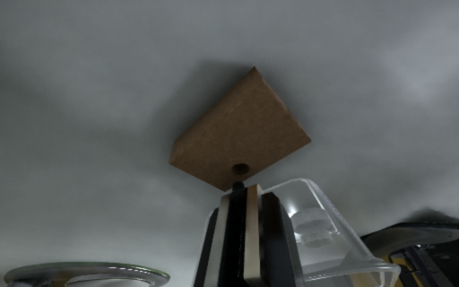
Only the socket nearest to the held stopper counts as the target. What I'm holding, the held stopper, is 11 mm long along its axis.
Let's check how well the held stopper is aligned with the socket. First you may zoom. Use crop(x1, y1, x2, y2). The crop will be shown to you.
crop(190, 130, 290, 230)
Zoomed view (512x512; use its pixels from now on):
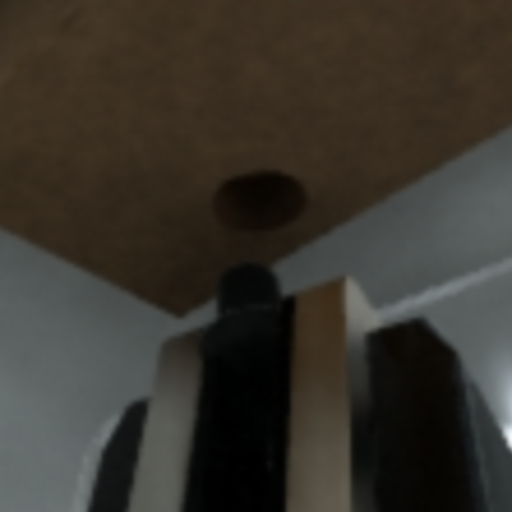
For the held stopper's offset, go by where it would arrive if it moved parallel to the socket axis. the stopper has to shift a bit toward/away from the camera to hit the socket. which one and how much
toward, 8 mm
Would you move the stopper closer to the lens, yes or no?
Yes
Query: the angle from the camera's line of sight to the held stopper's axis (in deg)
46°
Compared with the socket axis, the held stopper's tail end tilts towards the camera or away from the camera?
towards
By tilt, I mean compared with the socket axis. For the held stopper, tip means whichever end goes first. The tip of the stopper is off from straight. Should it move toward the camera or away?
toward
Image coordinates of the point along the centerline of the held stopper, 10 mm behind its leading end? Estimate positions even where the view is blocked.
(257, 366)
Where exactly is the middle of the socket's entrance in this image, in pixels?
(259, 202)
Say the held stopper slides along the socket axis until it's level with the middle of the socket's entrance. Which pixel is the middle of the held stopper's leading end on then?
(244, 258)
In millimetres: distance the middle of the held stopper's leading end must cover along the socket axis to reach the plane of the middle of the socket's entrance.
3 mm
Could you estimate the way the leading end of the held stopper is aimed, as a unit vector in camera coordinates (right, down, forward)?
[-0.04, -0.52, 0.85]
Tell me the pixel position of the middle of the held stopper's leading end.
(247, 281)
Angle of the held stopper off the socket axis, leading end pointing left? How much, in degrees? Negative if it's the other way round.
0
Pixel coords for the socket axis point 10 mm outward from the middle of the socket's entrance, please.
(273, 298)
